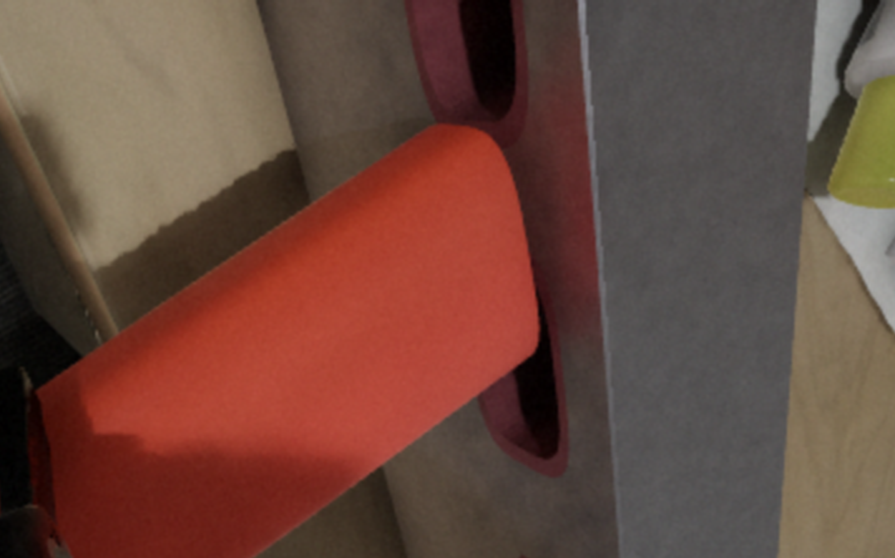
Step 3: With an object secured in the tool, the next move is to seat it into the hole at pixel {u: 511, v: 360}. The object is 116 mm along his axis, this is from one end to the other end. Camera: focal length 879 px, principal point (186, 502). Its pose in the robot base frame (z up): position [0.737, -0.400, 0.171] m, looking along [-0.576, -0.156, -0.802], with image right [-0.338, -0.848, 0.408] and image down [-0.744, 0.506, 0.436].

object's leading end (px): (482, 246)
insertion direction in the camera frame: [0.85, -0.51, 0.16]
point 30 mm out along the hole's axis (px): (373, 444)
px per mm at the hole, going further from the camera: 3.1
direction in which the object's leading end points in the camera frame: [0.81, -0.57, 0.16]
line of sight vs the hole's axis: 59 degrees
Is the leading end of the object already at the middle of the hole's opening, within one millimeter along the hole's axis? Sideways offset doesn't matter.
no
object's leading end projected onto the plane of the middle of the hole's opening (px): (504, 234)
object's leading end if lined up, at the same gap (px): (492, 372)
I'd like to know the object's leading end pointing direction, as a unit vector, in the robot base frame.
[0.06, -1.00, -0.05]
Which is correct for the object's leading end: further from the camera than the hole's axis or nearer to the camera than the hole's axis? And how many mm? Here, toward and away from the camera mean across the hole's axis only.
nearer, 16.7 mm
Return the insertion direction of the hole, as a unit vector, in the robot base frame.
[0.00, -1.00, 0.00]
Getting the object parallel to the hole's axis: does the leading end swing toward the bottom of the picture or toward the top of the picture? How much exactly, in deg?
down, 4 degrees
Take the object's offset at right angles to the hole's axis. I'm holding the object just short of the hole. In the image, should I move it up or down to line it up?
down
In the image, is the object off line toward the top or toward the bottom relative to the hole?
Toward the top
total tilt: 4 degrees
